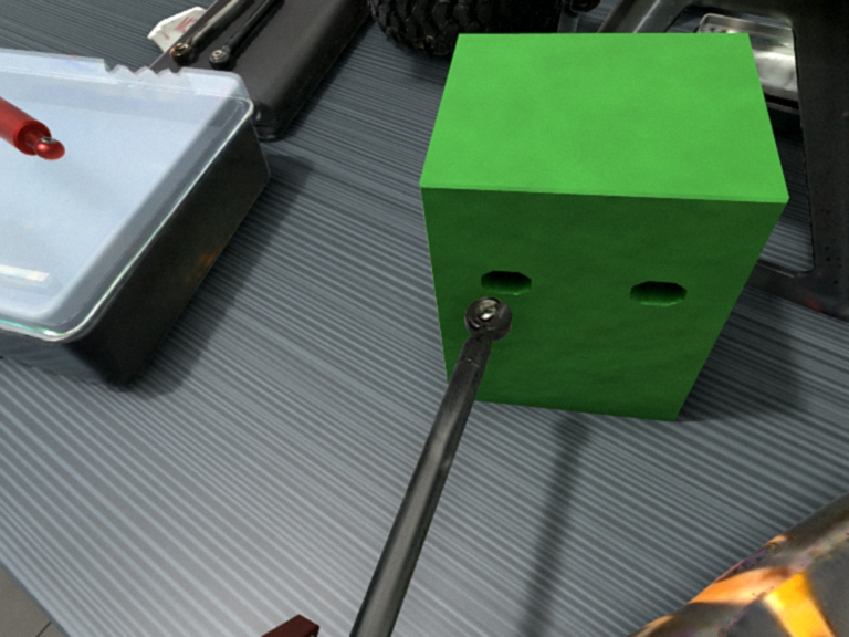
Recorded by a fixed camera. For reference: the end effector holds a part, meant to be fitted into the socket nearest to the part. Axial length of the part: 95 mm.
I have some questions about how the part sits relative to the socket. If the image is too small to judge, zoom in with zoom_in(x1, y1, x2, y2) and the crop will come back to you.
zoom_in(390, 250, 630, 490)
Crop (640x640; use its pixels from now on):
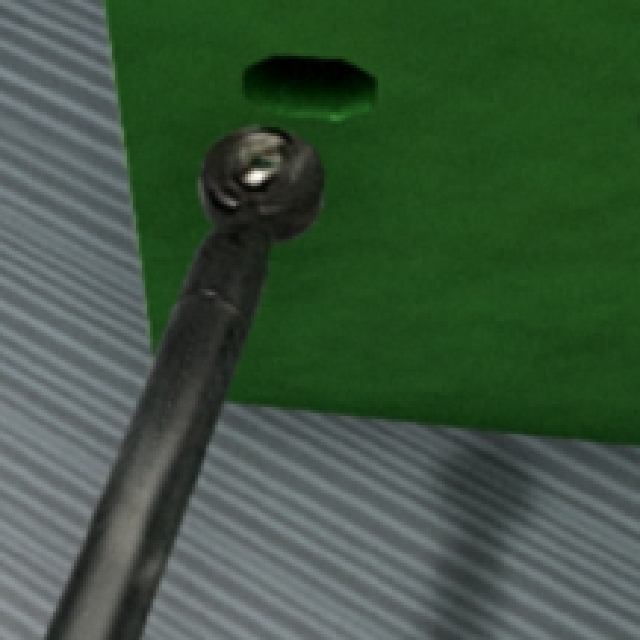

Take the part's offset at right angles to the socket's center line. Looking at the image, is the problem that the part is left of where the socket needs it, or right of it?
It's left of it.

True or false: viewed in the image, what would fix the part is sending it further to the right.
True

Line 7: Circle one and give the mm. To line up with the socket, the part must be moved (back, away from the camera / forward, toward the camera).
Back, away from the camera, 0.9 mm

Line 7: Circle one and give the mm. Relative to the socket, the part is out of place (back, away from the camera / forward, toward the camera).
Forward, toward the camera, 0.9 mm

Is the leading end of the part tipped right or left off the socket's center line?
right

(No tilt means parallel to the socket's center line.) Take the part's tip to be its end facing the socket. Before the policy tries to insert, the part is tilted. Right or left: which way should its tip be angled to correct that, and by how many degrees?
Left, 10 degrees

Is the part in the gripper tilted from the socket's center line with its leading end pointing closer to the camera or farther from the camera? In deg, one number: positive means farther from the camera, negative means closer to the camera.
3

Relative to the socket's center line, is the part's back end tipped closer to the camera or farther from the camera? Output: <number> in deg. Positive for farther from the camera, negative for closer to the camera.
-3
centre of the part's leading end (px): (279, 139)
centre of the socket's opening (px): (308, 88)
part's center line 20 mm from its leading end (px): (200, 342)
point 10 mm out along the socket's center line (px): (296, 188)
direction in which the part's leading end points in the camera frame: [0.34, -0.74, 0.58]
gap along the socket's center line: 6.2 mm
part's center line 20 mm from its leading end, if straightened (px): (248, 361)
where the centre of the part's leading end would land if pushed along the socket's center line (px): (287, 78)
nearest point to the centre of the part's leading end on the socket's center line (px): (301, 149)
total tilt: 10 degrees
